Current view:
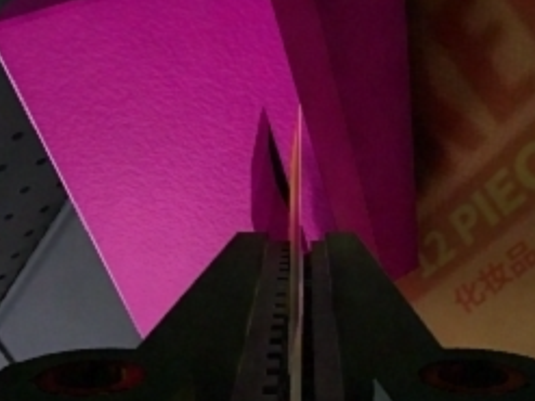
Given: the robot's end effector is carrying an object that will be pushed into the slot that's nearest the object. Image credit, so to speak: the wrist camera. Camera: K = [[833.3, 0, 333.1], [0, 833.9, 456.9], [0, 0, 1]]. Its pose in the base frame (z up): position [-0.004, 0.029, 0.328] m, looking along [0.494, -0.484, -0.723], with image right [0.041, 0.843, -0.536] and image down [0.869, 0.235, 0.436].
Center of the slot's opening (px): (284, 254)
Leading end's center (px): (321, 242)
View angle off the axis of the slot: 31 degrees
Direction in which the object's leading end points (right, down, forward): [-0.02, -0.76, 0.65]
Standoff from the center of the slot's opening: 4.9 mm
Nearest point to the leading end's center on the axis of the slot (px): (282, 268)
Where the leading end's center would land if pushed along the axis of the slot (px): (322, 228)

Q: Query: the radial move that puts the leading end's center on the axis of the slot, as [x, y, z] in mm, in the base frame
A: [4.8, -7.1, 2.6]

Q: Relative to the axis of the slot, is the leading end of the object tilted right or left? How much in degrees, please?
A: Left, 5 degrees

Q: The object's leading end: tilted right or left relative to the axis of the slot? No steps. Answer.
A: Left

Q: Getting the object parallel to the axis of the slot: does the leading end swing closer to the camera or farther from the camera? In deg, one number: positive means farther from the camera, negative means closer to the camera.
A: 5

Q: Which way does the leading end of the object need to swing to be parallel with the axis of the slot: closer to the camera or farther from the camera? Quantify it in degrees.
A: Farther, 5 degrees

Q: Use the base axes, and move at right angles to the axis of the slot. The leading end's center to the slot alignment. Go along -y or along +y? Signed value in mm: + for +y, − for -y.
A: -7.1

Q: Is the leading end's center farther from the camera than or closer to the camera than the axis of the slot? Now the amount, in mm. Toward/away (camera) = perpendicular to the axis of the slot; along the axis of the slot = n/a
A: Closer, 6.4 mm
